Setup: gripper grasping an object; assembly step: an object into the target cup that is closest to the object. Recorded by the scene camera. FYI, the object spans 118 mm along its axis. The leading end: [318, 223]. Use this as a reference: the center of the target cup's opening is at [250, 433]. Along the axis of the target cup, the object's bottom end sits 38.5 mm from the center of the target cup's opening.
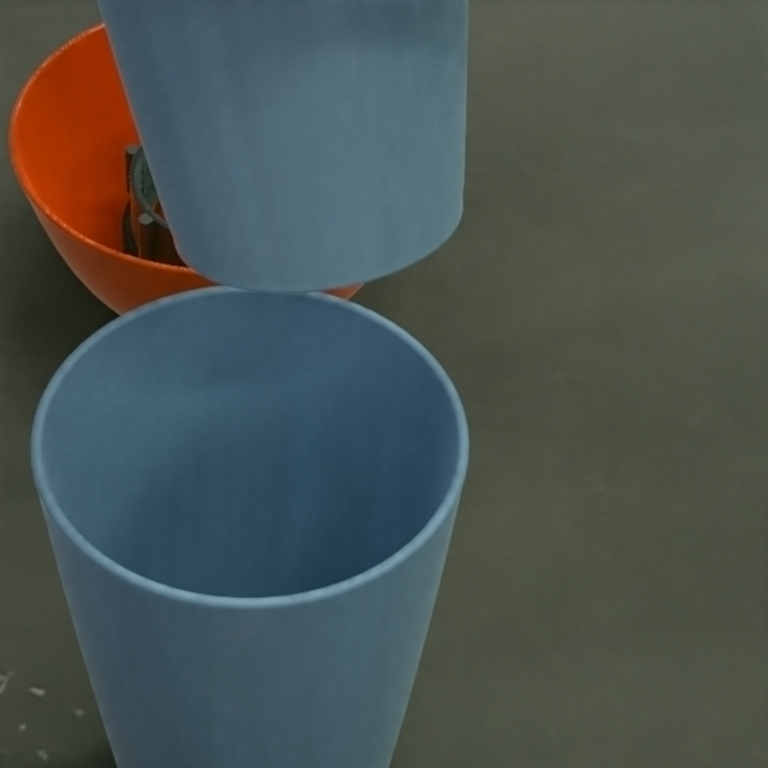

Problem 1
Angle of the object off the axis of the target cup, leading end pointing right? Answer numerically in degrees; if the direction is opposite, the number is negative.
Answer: 8

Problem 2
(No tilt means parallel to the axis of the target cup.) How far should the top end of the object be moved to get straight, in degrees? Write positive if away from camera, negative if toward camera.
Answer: -15°

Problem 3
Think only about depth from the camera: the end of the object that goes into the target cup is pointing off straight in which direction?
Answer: Toward the camera

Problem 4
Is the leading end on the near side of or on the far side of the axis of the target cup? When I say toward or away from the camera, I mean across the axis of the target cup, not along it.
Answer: Far side

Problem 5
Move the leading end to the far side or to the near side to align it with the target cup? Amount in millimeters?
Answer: 19 mm to the near side

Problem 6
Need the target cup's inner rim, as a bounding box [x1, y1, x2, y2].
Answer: [45, 289, 454, 594]

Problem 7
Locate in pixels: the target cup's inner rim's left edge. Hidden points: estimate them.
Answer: [41, 433]

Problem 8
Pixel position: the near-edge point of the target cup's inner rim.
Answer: [248, 597]

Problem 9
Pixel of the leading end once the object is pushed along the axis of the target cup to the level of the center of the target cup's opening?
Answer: [316, 364]

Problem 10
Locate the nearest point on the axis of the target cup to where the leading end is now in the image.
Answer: [249, 292]
